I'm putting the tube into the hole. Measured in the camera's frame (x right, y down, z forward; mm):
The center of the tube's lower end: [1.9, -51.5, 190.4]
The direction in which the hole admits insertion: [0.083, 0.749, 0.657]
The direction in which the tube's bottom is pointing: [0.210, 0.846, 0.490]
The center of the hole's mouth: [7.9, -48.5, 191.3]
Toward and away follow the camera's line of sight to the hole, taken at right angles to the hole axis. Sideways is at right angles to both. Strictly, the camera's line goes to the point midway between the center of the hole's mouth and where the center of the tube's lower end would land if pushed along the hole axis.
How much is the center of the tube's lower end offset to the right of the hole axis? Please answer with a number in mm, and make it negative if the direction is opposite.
-5.7
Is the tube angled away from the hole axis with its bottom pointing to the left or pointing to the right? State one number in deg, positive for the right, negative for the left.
7
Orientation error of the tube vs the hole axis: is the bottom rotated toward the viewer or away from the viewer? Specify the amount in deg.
Toward, 11°
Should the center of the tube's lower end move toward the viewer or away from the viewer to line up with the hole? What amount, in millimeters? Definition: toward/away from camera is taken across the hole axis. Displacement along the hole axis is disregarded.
Toward, 1.4 mm
